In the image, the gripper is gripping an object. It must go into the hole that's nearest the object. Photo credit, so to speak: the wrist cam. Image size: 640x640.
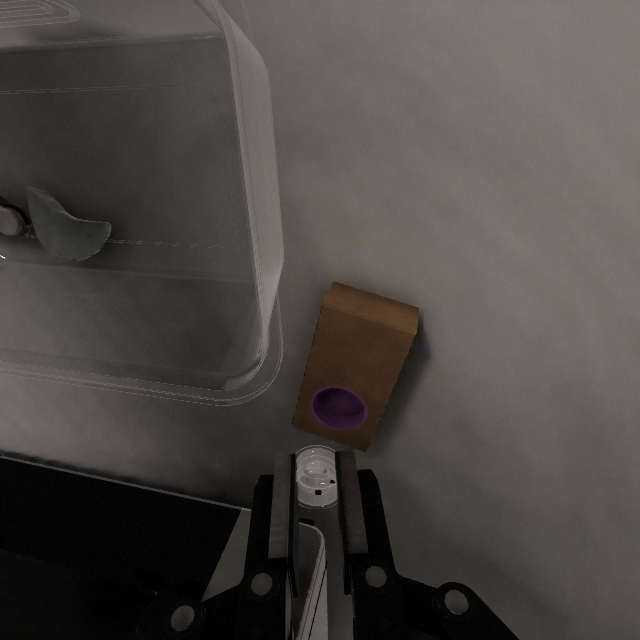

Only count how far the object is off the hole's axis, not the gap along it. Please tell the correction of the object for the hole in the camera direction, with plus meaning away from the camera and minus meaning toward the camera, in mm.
-3.5 mm
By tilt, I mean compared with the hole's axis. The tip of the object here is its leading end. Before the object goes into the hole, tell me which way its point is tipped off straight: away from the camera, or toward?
Away
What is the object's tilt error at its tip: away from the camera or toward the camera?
The tip is off by 5.8° away from the camera.
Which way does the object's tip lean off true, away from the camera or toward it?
Away
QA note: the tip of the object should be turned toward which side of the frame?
Right
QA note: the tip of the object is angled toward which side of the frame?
Left
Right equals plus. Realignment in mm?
1.3 mm
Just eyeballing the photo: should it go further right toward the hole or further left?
It should go further right.
